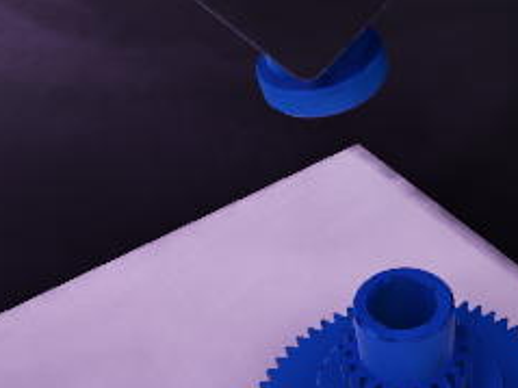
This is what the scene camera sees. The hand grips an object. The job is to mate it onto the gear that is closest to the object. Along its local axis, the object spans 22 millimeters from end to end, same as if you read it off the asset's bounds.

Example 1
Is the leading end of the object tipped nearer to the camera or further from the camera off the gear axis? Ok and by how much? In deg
2 degrees further

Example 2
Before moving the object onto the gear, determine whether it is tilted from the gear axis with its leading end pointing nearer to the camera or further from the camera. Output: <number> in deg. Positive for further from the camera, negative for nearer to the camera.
2

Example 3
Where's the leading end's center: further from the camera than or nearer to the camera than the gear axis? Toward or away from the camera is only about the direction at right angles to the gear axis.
Further

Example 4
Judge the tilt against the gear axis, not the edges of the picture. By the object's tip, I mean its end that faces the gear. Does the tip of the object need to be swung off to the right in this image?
No.

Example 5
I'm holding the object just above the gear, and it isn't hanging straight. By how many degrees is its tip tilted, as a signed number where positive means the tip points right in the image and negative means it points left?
8°

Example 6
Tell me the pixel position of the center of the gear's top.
(403,301)

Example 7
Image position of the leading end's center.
(326,80)

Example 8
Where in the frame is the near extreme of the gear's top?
(409,341)

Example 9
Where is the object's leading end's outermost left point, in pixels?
(265,93)

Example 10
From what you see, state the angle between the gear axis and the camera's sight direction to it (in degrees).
42

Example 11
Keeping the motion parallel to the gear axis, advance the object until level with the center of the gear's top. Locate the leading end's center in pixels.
(355,273)
